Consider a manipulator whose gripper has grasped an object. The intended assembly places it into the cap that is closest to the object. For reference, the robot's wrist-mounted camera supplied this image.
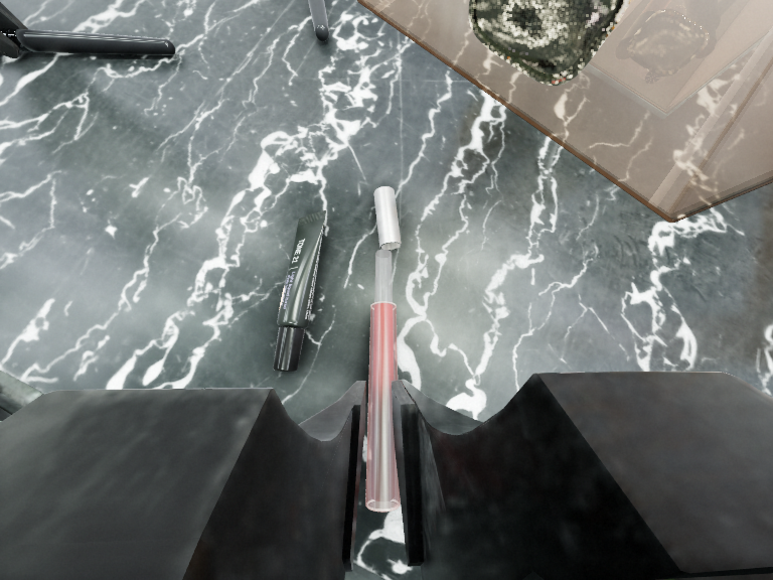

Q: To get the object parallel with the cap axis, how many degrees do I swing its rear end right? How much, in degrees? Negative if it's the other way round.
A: 5.4
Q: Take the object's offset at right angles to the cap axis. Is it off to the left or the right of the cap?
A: left
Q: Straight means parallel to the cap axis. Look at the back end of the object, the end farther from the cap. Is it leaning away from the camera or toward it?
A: Toward it
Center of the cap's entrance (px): [390, 246]
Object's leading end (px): [383, 253]
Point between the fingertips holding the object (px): [383, 373]
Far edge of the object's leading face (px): [384, 258]
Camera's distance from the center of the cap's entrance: 16.4 cm
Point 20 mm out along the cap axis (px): [394, 275]
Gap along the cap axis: 0.4 cm
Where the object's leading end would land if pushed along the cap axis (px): [383, 248]
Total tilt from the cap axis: 14.6°
